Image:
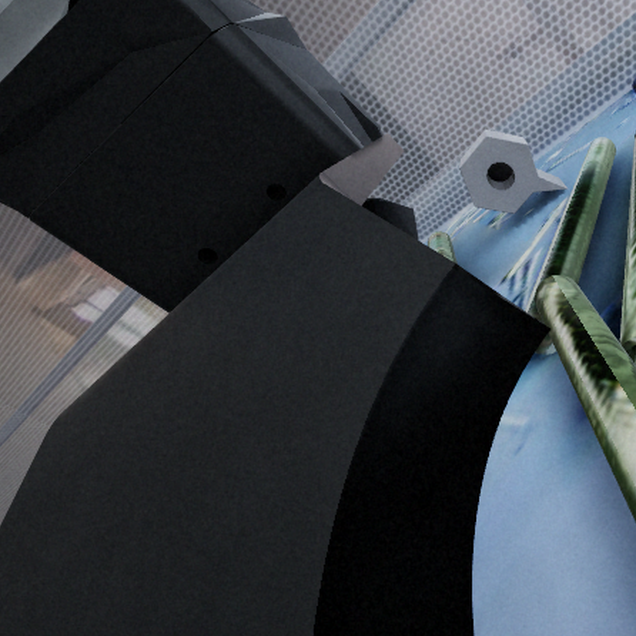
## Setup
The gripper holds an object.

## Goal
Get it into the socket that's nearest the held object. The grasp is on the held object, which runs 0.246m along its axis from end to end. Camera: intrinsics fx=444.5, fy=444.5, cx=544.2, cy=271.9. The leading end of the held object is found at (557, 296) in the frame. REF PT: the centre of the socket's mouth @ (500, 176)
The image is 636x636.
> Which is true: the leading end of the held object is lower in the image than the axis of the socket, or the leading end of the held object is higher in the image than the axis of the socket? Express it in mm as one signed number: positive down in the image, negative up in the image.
+15.4
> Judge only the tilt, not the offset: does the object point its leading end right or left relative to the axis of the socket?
Left
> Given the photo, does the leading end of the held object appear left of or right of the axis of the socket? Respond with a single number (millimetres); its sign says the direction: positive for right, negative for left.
+17.6
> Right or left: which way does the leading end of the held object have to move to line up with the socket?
Left
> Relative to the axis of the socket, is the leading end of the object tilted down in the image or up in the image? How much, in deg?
Down, 2°
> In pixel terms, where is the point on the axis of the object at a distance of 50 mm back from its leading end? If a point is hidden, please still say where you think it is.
(587, 346)
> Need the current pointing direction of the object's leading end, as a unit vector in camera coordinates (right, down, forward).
[-0.22, -0.37, 0.90]
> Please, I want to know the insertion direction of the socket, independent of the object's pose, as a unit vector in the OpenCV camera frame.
[-0.14, -0.40, 0.90]
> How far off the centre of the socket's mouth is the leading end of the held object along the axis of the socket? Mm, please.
Can't tell exactly when looking along the axis: probably 216 to 261 mm. A side view would settle it.
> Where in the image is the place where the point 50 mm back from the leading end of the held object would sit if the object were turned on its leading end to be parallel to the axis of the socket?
(577, 350)
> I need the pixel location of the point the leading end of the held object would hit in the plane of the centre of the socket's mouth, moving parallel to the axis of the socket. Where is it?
(519, 191)
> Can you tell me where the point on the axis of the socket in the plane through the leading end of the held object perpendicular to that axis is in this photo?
(523, 271)
